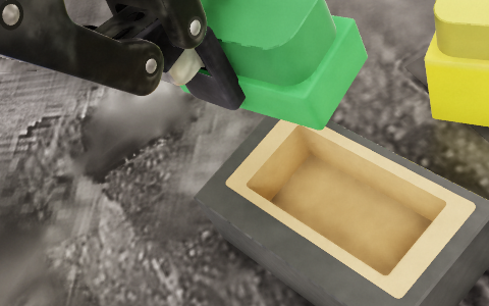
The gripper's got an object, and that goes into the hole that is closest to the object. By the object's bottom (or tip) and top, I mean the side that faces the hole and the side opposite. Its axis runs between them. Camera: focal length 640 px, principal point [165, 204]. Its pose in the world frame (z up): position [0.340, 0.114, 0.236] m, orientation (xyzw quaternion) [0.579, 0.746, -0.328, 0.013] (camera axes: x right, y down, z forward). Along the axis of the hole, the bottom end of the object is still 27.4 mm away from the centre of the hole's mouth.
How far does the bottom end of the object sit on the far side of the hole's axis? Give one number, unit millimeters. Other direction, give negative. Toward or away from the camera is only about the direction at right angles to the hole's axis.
39.7
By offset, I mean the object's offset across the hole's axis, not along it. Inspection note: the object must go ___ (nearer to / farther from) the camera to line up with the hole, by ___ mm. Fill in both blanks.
Nearer to, 39.7 mm
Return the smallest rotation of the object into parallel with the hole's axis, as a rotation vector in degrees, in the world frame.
[-5, -1, 0]
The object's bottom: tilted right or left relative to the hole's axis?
right
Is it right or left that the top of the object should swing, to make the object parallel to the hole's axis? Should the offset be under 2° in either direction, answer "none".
right
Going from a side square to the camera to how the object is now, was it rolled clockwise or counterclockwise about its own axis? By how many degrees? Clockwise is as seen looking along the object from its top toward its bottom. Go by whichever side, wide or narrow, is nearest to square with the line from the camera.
counterclockwise, 36°
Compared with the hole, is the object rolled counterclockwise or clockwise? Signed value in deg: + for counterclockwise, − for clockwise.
9
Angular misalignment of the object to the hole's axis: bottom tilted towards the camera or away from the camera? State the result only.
towards
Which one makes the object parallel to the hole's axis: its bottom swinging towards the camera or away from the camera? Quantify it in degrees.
away, 2°
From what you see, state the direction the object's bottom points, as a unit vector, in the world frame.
[-0.01, 0.08, -1.00]
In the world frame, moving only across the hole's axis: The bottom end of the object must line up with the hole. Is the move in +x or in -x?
+x
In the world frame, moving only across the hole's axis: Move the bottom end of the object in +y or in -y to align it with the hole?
+y
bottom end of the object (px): [268, 74]
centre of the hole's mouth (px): [338, 193]
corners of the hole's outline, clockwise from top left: [298, 123], [448, 202], [386, 277], [244, 185]
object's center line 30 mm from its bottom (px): [235, 16]
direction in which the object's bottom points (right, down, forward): [0.47, 0.47, 0.75]
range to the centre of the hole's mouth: 23.3 cm
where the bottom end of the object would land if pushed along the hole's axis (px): [287, 119]
